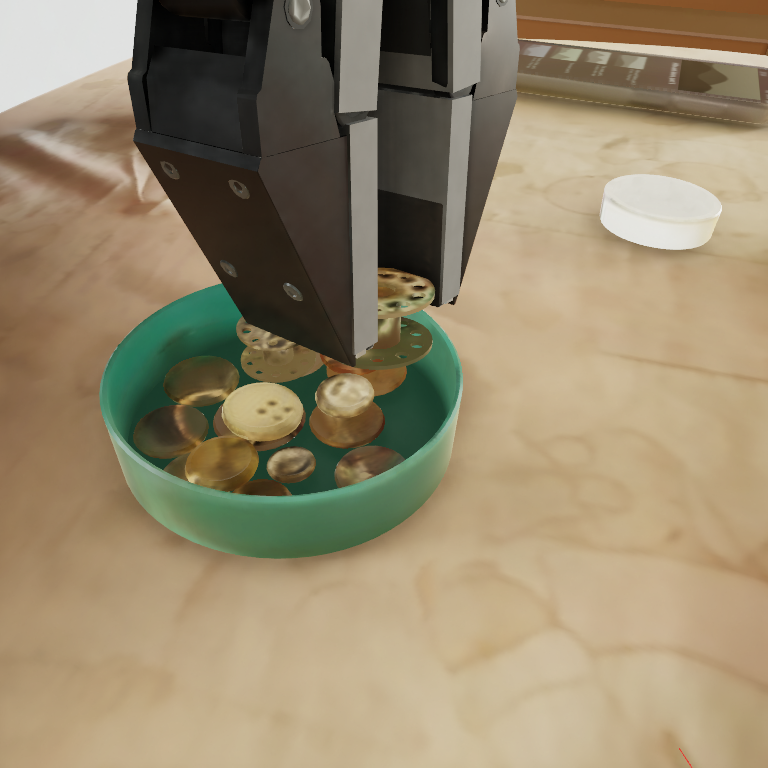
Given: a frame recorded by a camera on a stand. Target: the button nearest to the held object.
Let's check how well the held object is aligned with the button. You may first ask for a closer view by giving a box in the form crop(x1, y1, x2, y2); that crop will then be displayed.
crop(240, 190, 680, 630)
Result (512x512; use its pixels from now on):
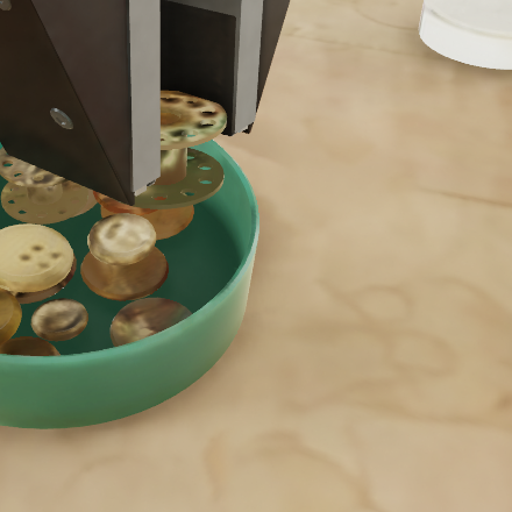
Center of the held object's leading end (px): (161, 177)
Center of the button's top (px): (155, 326)
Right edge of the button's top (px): (200, 327)
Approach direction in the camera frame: [-0.03, 0.77, 0.63]
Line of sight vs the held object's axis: 61°
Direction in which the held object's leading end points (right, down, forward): [0.00, 0.85, 0.53]
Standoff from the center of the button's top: 40 mm
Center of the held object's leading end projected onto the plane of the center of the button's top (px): (156, 344)
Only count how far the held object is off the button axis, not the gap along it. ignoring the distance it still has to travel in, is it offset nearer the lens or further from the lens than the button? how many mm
nearer the lens, 5 mm
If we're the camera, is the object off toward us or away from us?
toward us
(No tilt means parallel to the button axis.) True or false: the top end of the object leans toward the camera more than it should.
False
